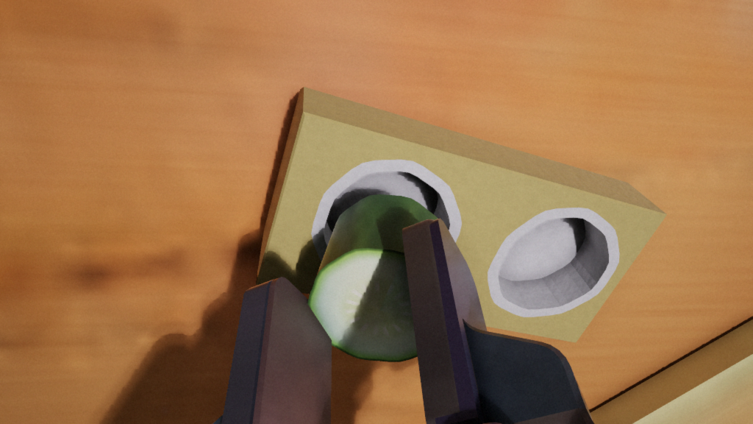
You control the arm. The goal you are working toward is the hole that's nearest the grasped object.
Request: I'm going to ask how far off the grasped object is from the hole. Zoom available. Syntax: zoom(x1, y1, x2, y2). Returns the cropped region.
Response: zoom(250, 110, 520, 380)
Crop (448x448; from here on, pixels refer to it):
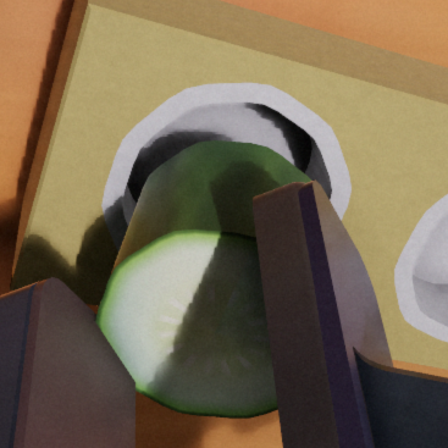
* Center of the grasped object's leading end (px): [231, 232]
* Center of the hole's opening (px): [227, 197]
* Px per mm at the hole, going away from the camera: 5.4
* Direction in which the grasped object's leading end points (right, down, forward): [0.12, -0.49, 0.87]
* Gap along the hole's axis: 6 mm
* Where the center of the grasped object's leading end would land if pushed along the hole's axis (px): [226, 211]
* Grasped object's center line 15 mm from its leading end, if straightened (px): [247, 296]
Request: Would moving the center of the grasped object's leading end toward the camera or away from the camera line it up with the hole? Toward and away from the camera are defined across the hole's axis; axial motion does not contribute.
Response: Toward
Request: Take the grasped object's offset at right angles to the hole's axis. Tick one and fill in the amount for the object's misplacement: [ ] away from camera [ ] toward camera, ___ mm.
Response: Away from camera, 2 mm
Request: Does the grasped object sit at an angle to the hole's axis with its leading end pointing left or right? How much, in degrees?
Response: 13 deg right
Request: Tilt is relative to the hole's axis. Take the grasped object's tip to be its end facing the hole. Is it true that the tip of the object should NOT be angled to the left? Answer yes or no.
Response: no
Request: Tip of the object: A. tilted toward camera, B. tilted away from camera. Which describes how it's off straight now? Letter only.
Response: B
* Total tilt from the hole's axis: 14 deg
